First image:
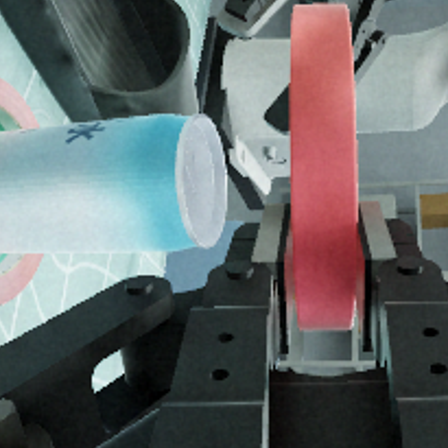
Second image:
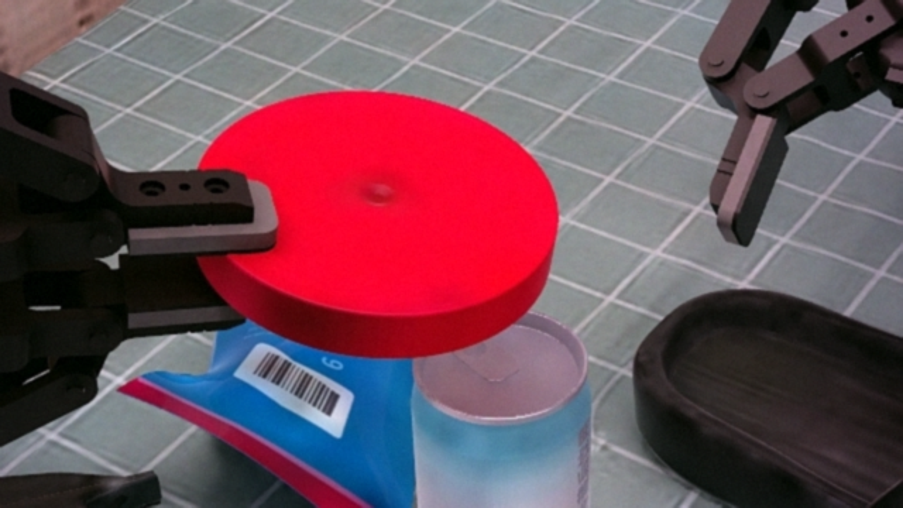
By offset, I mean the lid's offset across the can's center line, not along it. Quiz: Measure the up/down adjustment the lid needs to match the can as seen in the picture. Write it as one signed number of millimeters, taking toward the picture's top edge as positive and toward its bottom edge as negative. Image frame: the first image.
-2.5 mm

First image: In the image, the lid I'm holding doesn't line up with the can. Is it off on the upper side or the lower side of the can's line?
upper

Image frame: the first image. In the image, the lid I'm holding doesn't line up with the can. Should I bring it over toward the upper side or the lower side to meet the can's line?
lower

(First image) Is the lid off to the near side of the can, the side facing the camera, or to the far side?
near

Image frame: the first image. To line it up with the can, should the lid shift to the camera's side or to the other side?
the other side

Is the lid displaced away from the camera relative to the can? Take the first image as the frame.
No

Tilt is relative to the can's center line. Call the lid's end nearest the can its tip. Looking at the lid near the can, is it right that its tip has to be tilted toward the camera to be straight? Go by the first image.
No

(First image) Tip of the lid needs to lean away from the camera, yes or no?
Yes

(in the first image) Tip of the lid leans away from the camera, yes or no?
No

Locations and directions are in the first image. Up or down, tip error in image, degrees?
Up 2.3°

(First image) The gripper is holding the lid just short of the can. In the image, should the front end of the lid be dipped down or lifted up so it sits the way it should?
down

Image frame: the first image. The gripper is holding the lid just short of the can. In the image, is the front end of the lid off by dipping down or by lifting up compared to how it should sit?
up
